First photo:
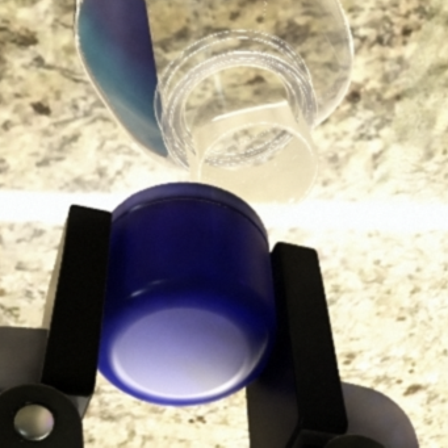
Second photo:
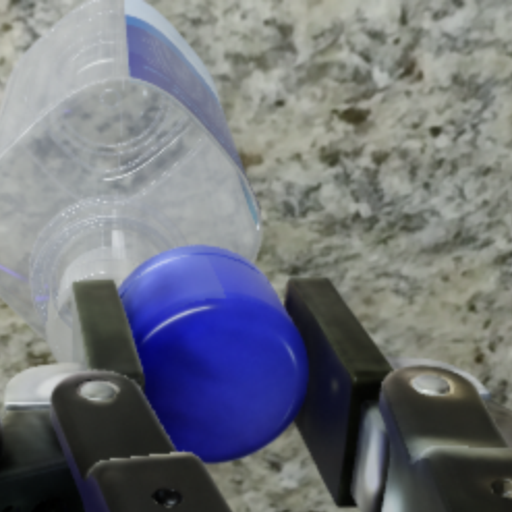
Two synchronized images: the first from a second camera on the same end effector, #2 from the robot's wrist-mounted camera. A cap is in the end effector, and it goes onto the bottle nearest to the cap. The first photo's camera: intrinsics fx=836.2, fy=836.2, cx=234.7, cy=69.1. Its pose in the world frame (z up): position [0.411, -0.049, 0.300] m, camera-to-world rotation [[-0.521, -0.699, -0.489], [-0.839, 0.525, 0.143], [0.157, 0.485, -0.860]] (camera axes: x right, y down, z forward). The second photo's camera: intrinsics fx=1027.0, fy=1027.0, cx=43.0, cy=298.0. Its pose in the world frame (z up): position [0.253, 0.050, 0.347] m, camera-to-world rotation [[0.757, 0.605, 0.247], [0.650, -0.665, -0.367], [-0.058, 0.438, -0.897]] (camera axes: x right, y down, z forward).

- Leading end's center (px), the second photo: [192, 326]
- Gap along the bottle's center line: 14 mm
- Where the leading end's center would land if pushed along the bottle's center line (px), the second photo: [186, 291]
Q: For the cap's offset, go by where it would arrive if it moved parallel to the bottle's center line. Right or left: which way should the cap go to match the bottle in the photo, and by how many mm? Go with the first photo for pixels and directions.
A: Right, 16 mm
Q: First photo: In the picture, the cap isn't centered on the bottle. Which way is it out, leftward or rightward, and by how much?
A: Leftward, 16 mm
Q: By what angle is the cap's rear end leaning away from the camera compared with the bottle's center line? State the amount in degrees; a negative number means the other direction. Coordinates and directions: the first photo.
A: 0
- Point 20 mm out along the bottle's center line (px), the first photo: [277, 241]
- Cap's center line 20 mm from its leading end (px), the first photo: [182, 336]
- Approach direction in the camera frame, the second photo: [0.06, -0.44, 0.90]
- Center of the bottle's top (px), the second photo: [111, 330]
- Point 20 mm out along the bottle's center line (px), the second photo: [111, 383]
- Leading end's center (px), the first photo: [183, 248]
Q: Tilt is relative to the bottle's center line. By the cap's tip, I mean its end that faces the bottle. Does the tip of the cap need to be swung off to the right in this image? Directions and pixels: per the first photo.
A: No.
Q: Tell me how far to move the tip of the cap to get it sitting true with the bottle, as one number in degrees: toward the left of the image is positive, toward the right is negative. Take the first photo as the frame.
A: 6°
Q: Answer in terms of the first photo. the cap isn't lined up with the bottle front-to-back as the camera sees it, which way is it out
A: back, away from the camera
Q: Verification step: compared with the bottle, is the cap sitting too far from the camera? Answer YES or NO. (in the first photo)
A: YES
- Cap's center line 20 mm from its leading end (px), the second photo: [213, 379]
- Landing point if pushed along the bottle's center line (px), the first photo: [175, 198]
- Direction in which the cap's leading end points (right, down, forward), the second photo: [-0.04, -0.39, 0.92]
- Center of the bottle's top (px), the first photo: [256, 173]
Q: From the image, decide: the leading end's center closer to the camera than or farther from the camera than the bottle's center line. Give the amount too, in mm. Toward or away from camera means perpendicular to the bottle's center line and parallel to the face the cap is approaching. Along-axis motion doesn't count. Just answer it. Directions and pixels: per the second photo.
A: Closer, 7 mm
